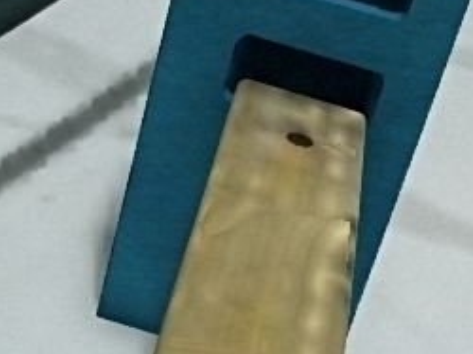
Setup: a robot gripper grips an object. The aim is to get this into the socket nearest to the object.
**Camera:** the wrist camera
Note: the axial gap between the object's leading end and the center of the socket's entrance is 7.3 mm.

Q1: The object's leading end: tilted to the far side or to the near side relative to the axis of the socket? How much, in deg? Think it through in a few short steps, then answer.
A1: If it were straight, the object would be seen about 28° from end-on
It's seen about 26° from end-on
Its rear end leans 28 - 26 = 2° to the near side, so its leading end points to the far side
Final answer: Far side, 2 degrees

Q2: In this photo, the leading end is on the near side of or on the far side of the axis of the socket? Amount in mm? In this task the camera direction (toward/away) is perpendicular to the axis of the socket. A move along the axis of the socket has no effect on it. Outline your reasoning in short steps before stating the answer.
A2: Leading end at (297,115), socket at (302,87)
Gap along the axis ≈ 7.3 mm
Pushed straight in, it lands at (301,97)
Its miss has a component of 10.3 px to the far side
Scale that way ≈ 4.71 px/mm
Offset = 10.3 / 4.71 = 2.2 mm
Final answer: Far side, 2.2 mm

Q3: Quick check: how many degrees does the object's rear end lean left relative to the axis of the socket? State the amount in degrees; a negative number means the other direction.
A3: -1
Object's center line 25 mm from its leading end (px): (282,180)
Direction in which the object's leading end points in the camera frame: [0.12, -0.40, 0.91]
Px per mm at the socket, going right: 5.3
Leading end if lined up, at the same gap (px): (297,104)
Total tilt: 2 degrees
